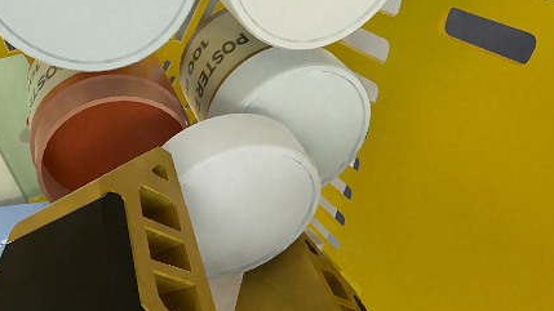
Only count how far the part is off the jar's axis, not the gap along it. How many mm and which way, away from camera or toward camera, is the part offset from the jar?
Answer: 12.2 mm away from the camera.
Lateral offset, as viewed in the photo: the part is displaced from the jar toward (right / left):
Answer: Right
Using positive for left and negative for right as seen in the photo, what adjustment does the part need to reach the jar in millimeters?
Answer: +26.3 mm
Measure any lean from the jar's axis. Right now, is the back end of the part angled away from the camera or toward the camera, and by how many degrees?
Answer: Away from the camera, 3 degrees
